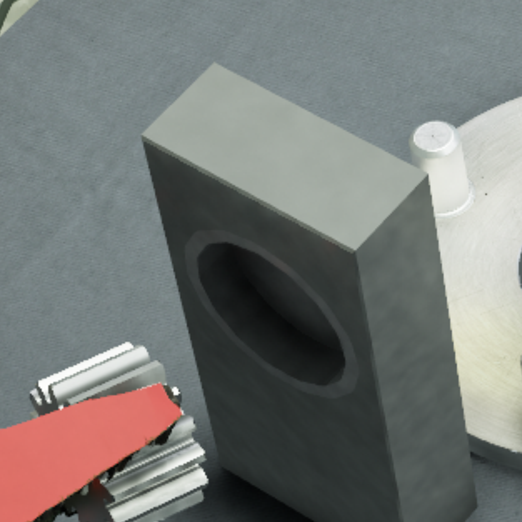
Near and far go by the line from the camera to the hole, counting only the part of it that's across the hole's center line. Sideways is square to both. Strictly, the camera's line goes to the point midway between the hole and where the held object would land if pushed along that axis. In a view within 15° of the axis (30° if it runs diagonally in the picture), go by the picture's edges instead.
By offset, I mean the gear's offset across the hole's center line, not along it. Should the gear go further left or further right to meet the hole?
right
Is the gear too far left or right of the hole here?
left
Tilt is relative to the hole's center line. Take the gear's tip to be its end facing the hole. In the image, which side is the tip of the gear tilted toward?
Right
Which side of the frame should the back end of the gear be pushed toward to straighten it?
Right
